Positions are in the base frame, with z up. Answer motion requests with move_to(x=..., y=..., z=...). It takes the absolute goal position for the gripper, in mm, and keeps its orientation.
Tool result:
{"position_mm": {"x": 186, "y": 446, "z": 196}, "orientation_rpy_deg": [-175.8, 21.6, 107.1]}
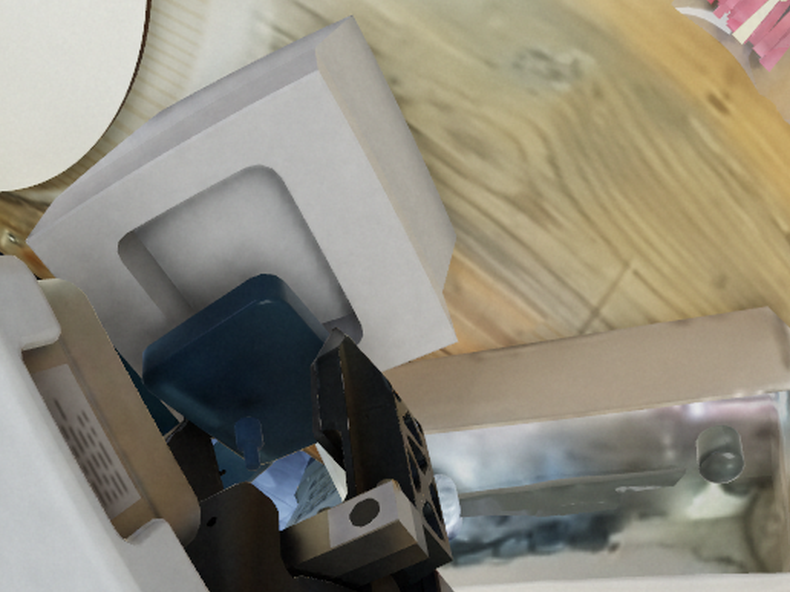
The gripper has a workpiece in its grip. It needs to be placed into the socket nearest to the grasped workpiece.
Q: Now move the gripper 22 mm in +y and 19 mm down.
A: move_to(x=186, y=468, z=177)
